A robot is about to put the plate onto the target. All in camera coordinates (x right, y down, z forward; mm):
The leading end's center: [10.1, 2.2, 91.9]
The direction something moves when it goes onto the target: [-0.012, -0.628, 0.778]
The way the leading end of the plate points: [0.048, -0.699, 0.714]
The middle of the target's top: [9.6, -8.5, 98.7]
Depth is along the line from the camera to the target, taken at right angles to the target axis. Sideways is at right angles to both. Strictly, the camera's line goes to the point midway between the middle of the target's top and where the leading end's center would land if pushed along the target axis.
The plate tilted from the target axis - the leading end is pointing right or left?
right
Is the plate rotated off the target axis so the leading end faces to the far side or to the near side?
near side
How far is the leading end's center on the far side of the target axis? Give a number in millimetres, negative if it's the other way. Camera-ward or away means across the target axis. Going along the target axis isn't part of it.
4.1
